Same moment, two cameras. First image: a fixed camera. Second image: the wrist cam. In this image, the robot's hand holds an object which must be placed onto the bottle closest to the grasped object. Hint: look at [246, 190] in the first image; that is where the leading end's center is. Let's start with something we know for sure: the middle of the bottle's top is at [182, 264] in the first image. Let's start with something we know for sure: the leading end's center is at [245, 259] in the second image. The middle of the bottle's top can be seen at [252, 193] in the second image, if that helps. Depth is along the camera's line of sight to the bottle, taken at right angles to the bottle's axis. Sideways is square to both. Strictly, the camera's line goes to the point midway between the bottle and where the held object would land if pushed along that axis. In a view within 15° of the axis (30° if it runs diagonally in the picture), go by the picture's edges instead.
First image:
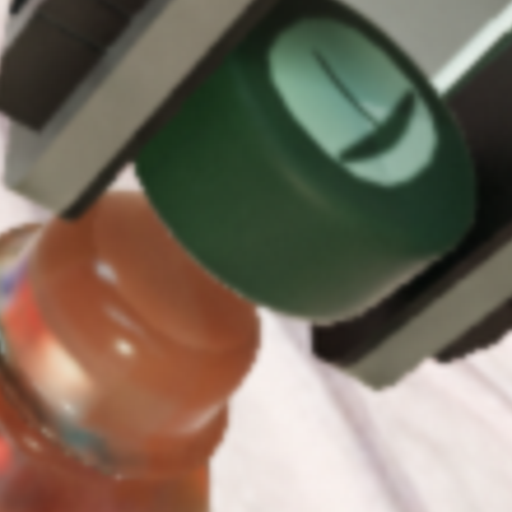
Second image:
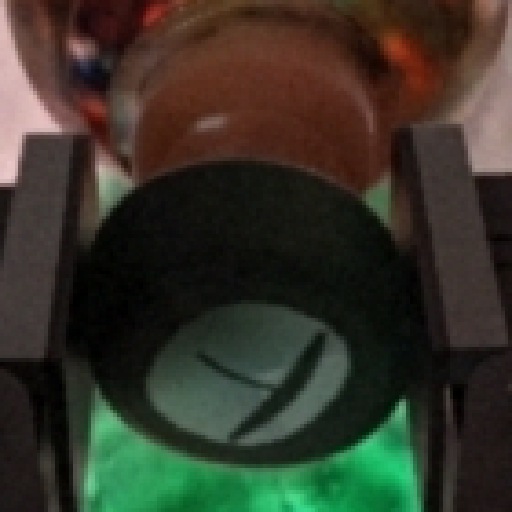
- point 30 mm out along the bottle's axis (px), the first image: [378, 61]
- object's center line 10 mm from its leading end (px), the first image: [314, 131]
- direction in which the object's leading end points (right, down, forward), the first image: [-0.57, 0.52, 0.64]
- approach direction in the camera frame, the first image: [-0.56, 0.61, 0.56]
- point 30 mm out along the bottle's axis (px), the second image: [247, 384]
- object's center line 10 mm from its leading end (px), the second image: [246, 332]
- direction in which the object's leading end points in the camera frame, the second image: [-0.02, -0.64, 0.77]
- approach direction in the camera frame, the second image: [0.00, -0.54, 0.84]
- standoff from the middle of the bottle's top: 11.4 mm
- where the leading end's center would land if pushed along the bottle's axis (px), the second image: [247, 192]
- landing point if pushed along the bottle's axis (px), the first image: [178, 261]
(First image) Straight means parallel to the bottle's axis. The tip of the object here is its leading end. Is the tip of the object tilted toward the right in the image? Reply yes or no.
no
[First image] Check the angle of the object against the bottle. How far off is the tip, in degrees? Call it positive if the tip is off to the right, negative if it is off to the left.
-4°
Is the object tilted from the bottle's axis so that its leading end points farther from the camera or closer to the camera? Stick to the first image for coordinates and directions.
farther
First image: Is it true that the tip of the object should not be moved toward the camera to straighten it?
No
